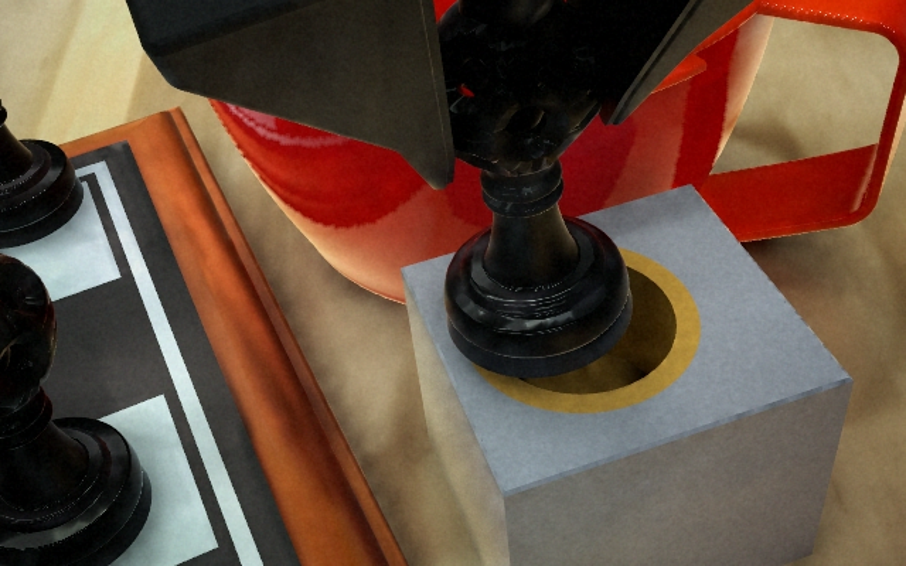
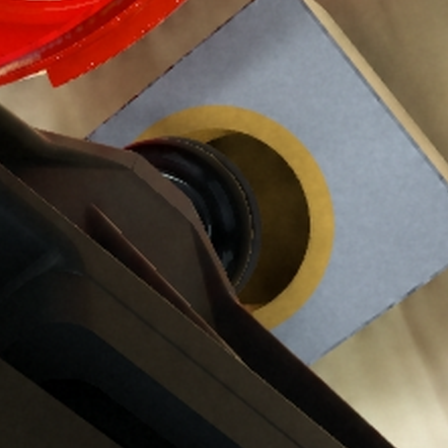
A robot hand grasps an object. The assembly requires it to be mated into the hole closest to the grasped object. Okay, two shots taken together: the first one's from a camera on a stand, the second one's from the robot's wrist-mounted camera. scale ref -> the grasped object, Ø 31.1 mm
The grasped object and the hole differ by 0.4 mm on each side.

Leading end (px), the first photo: (539, 309)
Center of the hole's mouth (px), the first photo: (579, 321)
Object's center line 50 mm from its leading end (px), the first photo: (500, 53)
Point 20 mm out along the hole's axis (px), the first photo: (578, 231)
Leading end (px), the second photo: (172, 229)
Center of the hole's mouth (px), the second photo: (214, 223)
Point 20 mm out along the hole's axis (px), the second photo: (184, 228)
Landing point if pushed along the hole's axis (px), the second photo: (175, 228)
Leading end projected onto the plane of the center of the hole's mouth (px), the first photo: (539, 318)
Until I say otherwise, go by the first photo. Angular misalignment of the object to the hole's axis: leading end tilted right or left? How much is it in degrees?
Right, 4°
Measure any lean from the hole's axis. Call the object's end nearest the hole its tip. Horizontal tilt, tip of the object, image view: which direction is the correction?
Left
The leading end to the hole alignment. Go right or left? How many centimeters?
Right, 0.67 cm
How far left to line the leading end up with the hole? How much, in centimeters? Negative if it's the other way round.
-0.67
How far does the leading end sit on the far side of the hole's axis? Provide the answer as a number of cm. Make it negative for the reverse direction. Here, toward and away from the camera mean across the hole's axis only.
0.10
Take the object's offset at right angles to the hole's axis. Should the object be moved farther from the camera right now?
No
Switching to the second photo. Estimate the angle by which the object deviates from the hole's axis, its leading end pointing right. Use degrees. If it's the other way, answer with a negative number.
4
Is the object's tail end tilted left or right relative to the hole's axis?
Left
